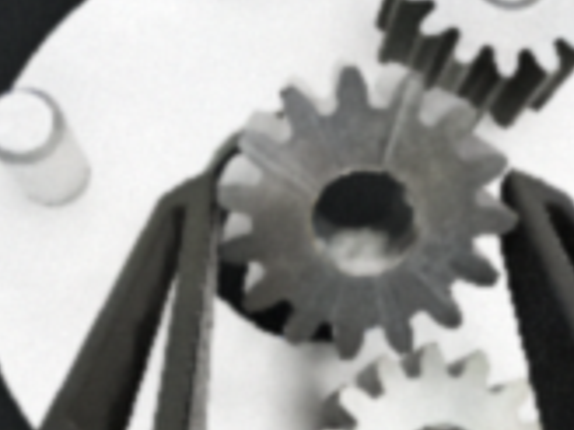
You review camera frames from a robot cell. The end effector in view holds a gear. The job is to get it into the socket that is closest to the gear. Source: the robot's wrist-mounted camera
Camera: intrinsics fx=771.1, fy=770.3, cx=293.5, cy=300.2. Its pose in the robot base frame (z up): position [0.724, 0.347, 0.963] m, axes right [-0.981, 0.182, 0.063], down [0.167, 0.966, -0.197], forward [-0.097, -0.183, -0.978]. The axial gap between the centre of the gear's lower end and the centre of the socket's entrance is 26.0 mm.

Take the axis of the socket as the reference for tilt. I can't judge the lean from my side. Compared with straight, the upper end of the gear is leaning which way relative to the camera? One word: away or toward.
toward
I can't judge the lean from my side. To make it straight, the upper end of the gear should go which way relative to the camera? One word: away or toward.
away
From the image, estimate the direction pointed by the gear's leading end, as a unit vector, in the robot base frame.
[-0.16, -0.49, -0.85]
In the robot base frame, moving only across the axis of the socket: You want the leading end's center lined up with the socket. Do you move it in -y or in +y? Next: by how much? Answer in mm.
-y, 2.8 mm
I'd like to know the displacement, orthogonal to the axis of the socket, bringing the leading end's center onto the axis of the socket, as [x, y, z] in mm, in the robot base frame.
[3.7, -2.8, 0.0]
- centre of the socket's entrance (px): (315, 220)
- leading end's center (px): (353, 186)
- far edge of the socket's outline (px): (353, 112)
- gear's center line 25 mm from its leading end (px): (363, 221)
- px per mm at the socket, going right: 4.9
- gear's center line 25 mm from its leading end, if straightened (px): (377, 125)
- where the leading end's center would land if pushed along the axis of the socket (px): (335, 230)
